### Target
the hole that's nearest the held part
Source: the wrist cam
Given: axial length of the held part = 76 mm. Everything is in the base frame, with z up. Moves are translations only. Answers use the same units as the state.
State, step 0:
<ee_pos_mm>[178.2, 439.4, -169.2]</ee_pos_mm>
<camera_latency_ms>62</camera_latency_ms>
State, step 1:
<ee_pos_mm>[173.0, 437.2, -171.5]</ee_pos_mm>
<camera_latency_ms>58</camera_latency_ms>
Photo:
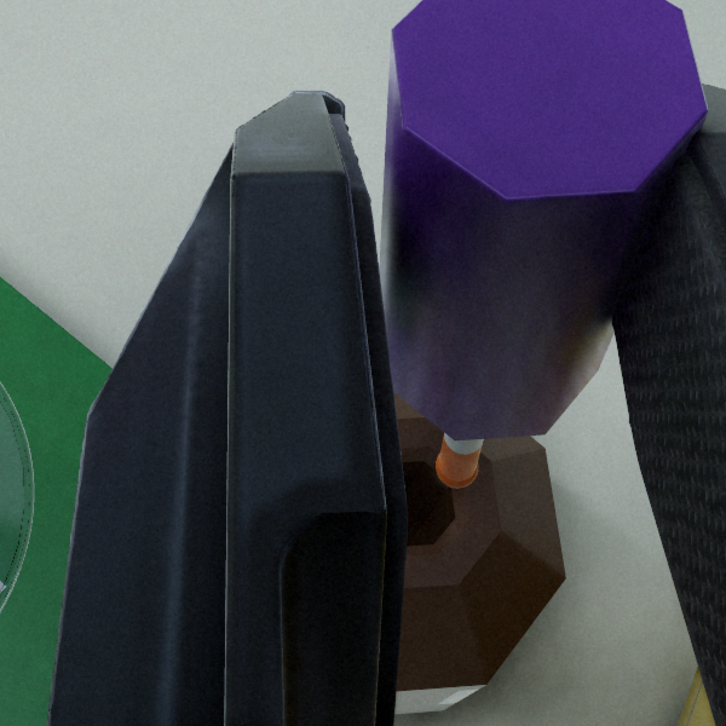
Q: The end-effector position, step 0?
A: [178.2, 439.4, -169.2]
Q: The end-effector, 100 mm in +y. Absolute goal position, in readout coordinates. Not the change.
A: [173.0, 537.2, -171.5]
